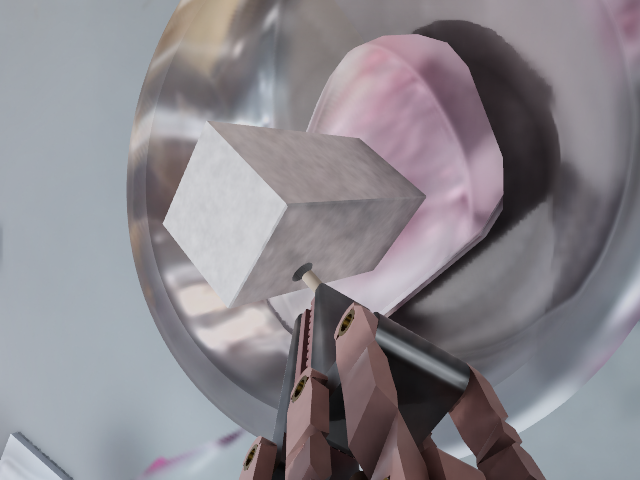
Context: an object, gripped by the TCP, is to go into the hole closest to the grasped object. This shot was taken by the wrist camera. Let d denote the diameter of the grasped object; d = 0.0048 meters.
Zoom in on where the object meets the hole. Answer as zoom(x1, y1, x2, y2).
zoom(250, 210, 350, 310)
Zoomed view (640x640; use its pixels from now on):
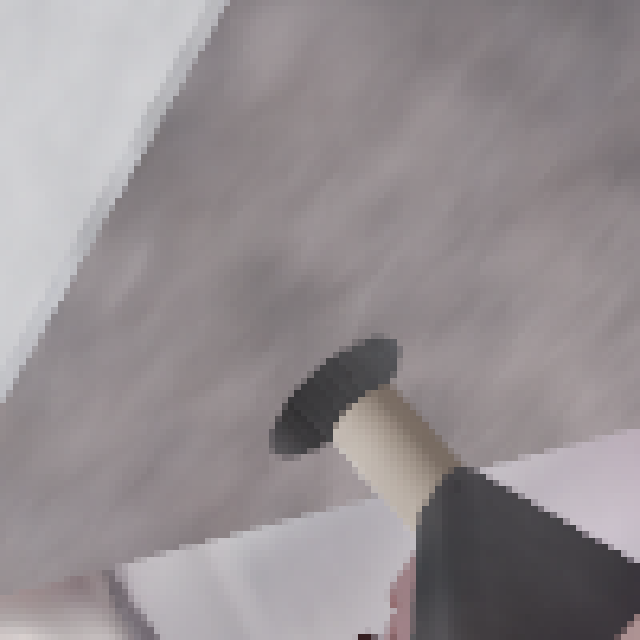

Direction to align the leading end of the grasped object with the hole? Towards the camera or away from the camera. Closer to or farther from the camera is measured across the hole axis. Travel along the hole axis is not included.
Away

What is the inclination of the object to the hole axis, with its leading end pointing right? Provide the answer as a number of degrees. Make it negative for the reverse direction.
0

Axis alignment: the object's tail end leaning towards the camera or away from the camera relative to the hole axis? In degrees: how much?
0°
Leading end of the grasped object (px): (364, 415)
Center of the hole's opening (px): (335, 397)
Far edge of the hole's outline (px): (357, 421)
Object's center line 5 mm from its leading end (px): (418, 476)
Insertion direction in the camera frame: [-0.63, -0.65, 0.42]
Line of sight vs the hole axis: 66°
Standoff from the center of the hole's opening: 6 mm
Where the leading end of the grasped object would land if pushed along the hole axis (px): (302, 346)
